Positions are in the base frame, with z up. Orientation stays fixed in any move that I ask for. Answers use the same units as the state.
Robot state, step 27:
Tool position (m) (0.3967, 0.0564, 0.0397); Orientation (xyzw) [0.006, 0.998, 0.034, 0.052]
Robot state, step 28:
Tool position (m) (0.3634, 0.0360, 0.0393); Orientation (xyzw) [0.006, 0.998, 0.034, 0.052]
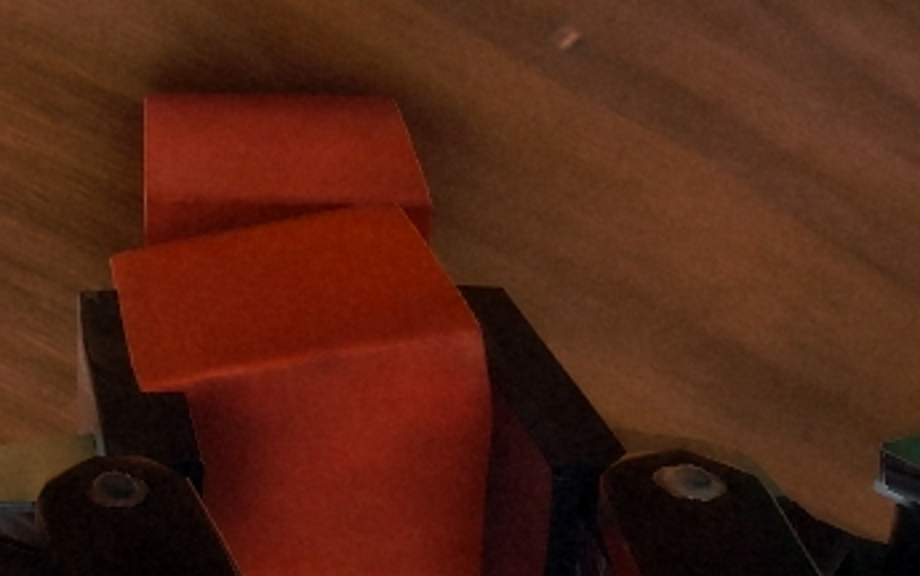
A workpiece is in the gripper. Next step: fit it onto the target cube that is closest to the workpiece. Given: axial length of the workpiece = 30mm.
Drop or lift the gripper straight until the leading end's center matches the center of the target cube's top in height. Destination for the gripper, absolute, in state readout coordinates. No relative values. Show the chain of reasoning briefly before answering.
Now at (0.3634, 0.0360, 0.0393)
Move by (0.0000, 0.0000, -0.0028)
x: 0.3634 + 0.0000 = 0.3634
y: 0.0360 + 0.0000 = 0.0360
z: 0.0393 - 0.0028 = 0.0365
Answer: (0.3634, 0.0360, 0.0365)
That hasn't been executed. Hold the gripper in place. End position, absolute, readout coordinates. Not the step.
(0.3634, 0.0360, 0.0393)
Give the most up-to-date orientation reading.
[0.006, 0.998, 0.034, 0.052]
